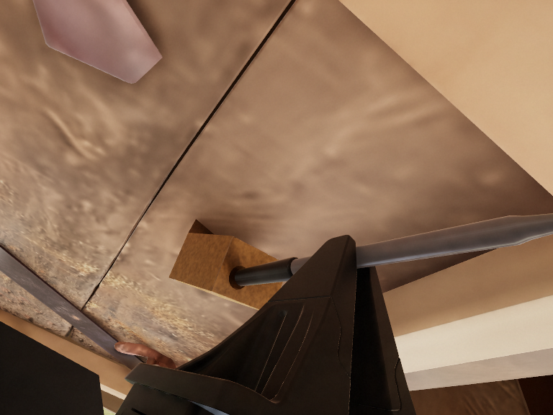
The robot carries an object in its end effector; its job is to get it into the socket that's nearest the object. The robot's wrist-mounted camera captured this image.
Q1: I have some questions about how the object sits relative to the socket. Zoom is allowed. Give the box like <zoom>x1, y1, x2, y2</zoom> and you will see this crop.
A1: <zoom>200, 210, 300, 310</zoom>
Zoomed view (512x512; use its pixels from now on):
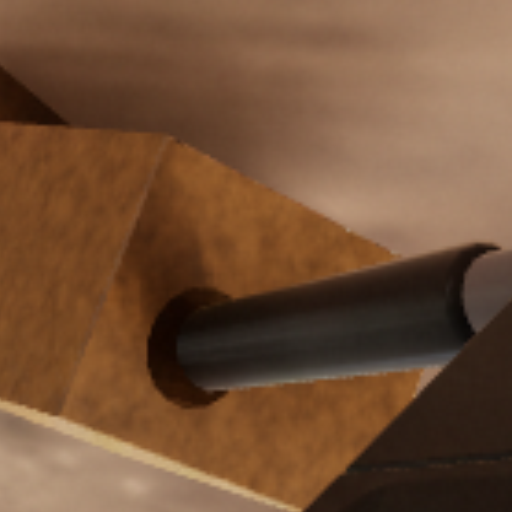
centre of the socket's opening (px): [198, 347]
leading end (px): [203, 349]
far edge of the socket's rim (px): [246, 358]
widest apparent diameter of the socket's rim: 123 px
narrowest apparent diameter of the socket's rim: 99 px
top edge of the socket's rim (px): [213, 287]
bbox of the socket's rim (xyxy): [146, 286, 248, 408]
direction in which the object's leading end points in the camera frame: [-0.63, 0.24, 0.74]
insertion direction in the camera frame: [-0.63, 0.02, 0.77]
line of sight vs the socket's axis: 35°
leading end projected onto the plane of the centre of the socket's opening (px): [194, 347]
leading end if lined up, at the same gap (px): [207, 349]
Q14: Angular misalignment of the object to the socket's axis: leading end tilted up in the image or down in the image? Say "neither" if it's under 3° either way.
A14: down
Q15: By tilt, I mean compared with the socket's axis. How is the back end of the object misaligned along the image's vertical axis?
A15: Tilted up
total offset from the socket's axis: 0 mm
